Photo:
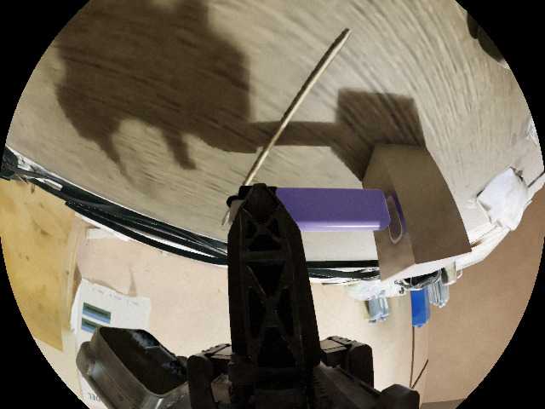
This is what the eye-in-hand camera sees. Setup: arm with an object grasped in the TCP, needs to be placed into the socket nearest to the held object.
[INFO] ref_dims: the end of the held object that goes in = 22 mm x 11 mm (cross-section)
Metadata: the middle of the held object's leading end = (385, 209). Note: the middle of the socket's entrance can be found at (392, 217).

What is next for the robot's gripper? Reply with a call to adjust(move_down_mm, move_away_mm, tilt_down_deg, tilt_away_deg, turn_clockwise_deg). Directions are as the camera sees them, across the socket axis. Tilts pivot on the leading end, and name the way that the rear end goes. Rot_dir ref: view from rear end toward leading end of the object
adjust(4.6, -5.1, 2, 3, -3)

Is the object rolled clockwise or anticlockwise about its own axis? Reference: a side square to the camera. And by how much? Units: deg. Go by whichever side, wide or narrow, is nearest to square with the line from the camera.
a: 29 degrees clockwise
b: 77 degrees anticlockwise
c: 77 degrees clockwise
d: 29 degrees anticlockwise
d

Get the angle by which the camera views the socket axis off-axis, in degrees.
61

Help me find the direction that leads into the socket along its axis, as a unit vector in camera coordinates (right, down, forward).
[0.99, -0.03, -0.13]

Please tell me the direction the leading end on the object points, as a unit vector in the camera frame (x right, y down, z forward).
[1.00, 0.01, -0.07]

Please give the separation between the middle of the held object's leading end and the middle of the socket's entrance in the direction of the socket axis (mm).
2

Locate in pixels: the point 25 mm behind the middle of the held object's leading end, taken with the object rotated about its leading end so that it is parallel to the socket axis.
(342, 211)

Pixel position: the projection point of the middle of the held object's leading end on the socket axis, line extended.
(389, 218)

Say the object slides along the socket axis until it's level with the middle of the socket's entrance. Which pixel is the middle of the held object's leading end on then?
(387, 209)
